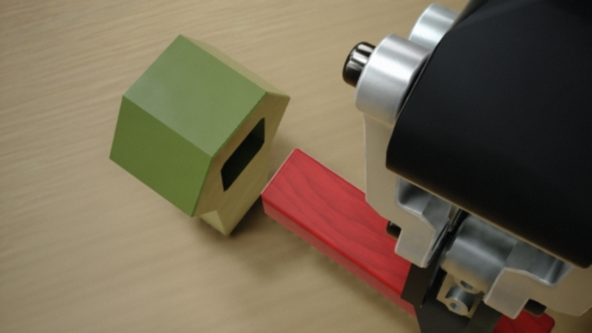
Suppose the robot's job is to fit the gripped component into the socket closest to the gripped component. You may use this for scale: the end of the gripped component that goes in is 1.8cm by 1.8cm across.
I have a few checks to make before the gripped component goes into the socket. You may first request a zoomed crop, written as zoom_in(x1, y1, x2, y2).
zoom_in(150, 43, 440, 333)
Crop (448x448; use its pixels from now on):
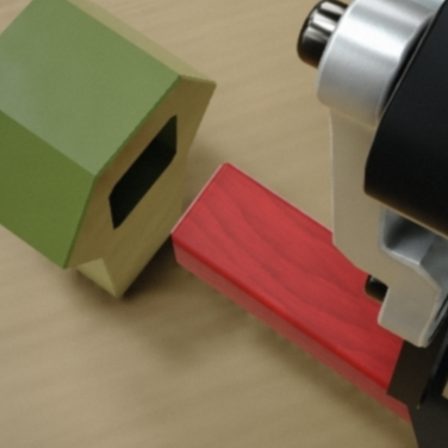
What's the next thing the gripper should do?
Twist the gripped component 6 deg clockwise, as seen from its back end. Then guide it straight in.
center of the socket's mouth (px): (144, 173)
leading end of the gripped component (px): (197, 209)
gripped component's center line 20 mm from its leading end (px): (287, 270)
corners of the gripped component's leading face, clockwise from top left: (225, 155), (225, 185), (170, 259), (165, 236)
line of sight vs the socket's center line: 75 deg
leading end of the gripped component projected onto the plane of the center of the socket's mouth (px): (144, 173)
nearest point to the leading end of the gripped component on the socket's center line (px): (197, 209)
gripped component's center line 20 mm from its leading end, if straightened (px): (287, 271)
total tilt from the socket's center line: 1 deg
